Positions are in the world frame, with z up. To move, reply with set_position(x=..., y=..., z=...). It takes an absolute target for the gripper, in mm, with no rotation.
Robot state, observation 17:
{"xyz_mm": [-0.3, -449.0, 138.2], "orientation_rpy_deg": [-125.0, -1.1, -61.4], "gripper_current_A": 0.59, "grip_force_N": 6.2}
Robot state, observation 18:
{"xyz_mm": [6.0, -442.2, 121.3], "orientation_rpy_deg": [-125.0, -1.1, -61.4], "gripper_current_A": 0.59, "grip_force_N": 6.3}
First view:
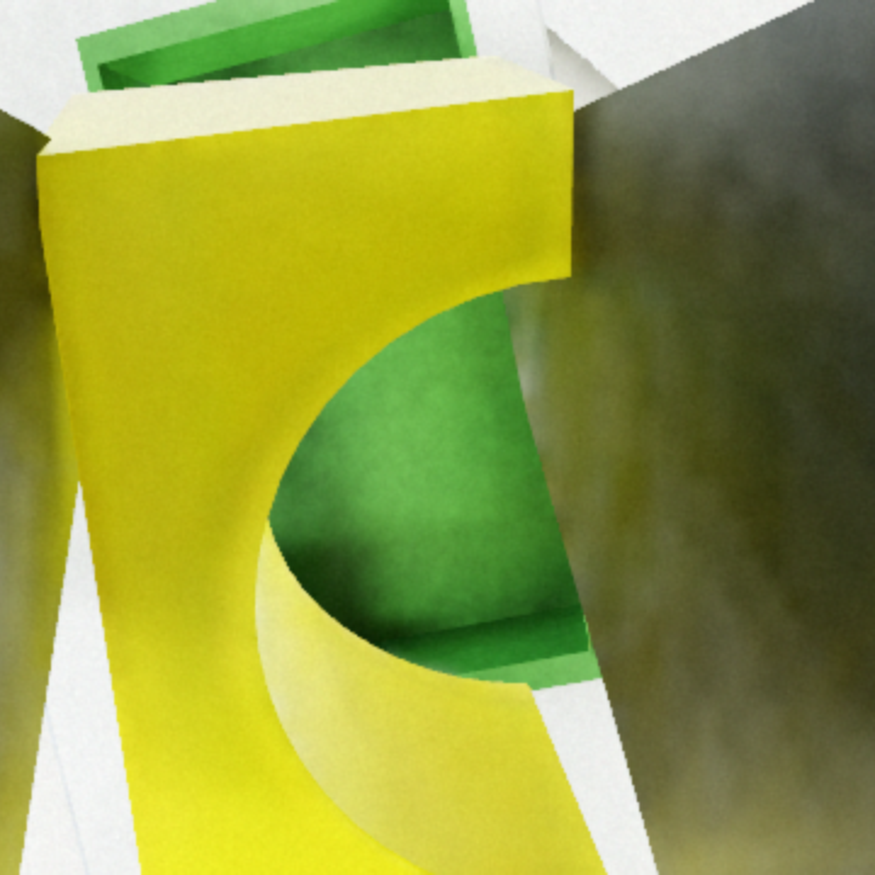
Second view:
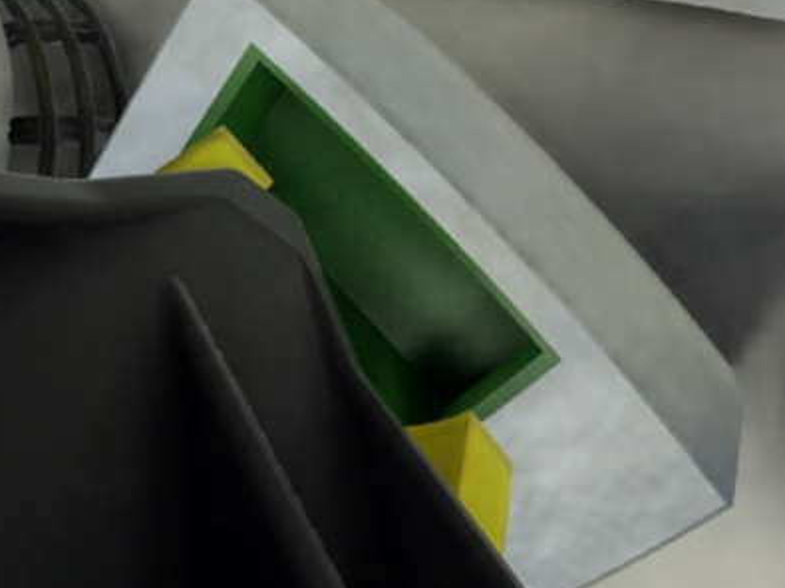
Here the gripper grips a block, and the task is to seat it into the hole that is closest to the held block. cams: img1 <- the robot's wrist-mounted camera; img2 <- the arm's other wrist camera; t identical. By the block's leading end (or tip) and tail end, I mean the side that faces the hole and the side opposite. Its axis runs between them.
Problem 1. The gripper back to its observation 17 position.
set_position(x=-0.3, y=-449.0, z=138.2)
